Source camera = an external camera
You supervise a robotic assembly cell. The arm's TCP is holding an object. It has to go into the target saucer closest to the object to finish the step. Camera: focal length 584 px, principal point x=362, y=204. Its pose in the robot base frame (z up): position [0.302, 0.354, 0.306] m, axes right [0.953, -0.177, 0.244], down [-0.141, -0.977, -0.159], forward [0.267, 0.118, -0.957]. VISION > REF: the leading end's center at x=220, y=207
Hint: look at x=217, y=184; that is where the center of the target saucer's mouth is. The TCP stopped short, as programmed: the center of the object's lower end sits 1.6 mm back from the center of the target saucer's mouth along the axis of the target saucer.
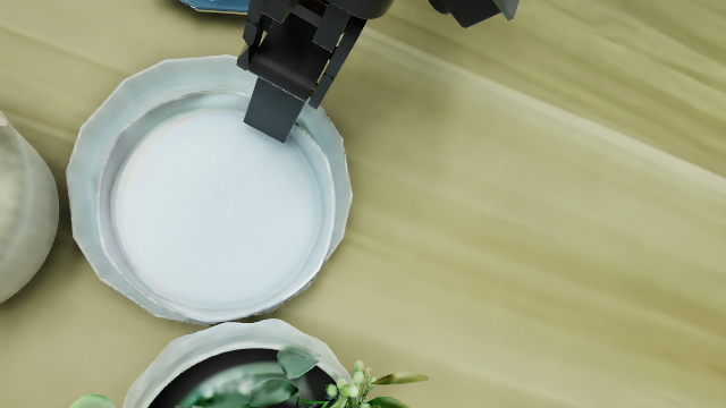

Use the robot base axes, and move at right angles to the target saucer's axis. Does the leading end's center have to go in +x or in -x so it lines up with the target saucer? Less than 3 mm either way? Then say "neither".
neither
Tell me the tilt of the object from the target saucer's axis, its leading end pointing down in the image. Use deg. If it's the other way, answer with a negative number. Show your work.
Leading end at x=220, y=207
10 mm back along its center line: x=221, y=204
If it were straight, that would be at x=221, y=203
The difference has a component of 0.1 px down in the image
At about 2.06 px/mm, that's 0.1 / 2.06 = 0.0 mm
Its top leans asin(0.0 / 10) = 0° that way
Final answer: 0
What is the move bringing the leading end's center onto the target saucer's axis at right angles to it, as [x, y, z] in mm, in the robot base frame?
[0.0, 12.0, 0.0]
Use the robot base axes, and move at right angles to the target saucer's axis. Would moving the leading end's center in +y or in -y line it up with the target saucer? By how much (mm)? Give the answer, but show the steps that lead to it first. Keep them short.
Move right ≈ -2.2 mm, along [0.98, -0.18, 0.00]
Move down in the image ≈ -11.8 mm, along [-0.18, -0.98, 0.00]
y: -2.2 × -0.18 + -11.8 × -0.98 = 12.0 mm
Final answer: +y, 12.0 mm
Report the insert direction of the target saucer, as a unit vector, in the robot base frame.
[0.00, 0.00, -1.00]
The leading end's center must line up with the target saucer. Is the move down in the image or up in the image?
up
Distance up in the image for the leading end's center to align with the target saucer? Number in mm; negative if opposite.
11.8
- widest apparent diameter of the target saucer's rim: 280 px
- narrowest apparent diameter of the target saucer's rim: 261 px
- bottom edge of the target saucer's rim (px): x=211, y=323
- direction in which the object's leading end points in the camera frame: [-0.26, 0.15, 0.95]
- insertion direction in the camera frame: [-0.24, 0.16, 0.96]
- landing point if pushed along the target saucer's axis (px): x=220, y=207
